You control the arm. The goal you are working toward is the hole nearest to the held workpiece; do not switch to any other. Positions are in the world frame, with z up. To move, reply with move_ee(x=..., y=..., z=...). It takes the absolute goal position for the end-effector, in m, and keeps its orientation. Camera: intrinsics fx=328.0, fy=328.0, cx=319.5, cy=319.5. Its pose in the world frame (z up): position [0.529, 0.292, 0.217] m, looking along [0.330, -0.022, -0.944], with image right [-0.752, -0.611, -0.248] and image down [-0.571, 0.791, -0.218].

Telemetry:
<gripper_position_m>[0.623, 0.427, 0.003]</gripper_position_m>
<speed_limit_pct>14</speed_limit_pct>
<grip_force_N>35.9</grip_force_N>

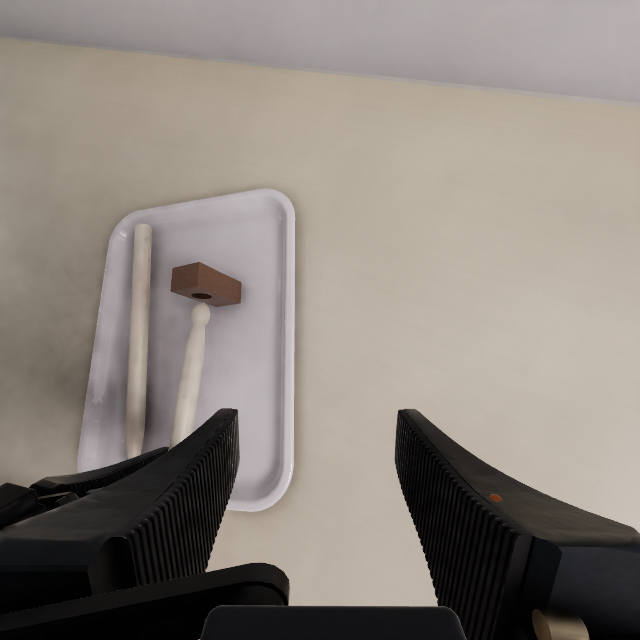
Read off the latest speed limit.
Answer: 14%
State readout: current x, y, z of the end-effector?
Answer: [0.623, 0.427, 0.003]
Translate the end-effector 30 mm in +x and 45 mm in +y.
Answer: move_ee(x=0.653, y=0.472, z=0.003)
